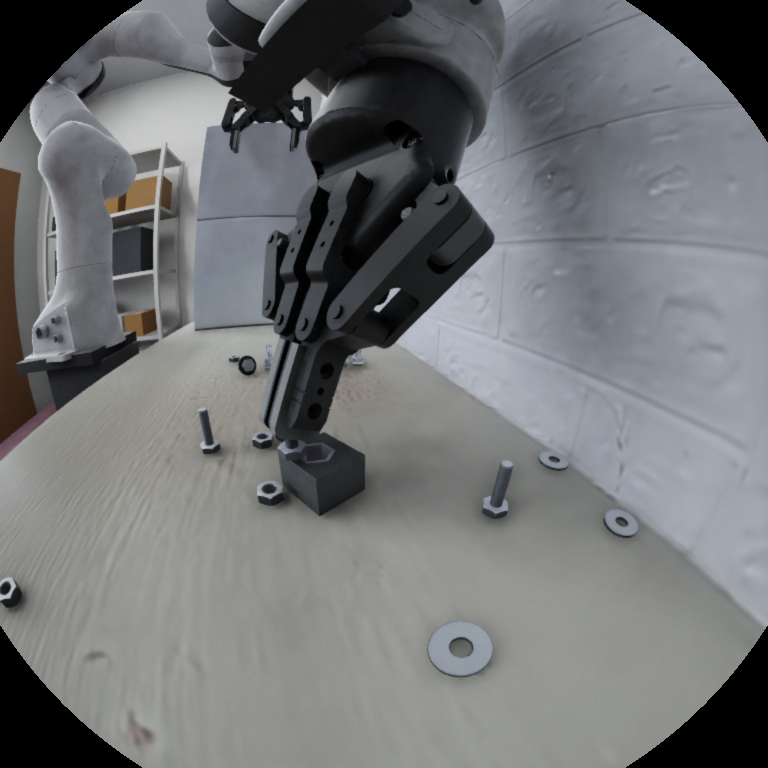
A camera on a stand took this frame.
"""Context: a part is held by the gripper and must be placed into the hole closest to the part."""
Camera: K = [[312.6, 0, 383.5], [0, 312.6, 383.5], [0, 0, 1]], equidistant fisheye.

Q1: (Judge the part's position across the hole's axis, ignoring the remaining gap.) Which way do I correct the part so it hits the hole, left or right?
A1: right
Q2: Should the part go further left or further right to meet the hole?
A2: right
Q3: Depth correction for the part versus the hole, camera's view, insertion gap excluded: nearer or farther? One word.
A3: farther
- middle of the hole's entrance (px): (315, 452)
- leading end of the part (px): (293, 453)
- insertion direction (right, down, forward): [-0.04, 0.94, 0.34]
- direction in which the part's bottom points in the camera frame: [-0.02, 0.95, 0.32]
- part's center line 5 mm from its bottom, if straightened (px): (292, 444)
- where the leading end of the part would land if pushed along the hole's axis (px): (293, 457)
